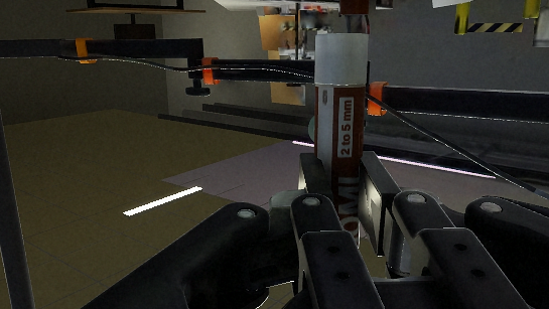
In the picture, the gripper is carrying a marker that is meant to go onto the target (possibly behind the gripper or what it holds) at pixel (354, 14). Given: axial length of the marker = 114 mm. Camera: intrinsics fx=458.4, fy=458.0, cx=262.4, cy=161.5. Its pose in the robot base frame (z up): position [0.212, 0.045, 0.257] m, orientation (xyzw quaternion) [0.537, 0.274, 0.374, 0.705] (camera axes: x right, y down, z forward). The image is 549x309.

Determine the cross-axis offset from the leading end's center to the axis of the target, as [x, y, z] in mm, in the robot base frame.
[-2.7, 5.5, 0.0]
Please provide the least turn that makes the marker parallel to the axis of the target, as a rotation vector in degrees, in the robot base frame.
[1, 3, 0]
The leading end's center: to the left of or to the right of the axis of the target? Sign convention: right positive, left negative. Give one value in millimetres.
-3.9
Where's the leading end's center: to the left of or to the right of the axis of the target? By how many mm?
Left, 3.9 mm
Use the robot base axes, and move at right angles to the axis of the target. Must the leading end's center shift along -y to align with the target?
No
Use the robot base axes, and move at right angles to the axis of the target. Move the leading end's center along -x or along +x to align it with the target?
-x
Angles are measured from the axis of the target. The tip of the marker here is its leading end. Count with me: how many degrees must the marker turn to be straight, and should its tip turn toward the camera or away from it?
3 degrees, toward the camera.
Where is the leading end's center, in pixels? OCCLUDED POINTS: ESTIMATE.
[341, 34]
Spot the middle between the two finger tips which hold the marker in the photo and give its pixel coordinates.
[335, 176]
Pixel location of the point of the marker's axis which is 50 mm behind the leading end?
[337, 175]
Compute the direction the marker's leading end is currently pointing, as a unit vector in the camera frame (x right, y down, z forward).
[-0.01, -0.97, -0.23]
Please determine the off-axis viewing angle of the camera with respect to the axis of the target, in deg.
88 deg
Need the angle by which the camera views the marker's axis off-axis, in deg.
88 deg
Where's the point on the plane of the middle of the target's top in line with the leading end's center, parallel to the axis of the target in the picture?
[342, 15]
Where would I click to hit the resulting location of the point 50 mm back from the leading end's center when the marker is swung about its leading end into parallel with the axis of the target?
[337, 173]
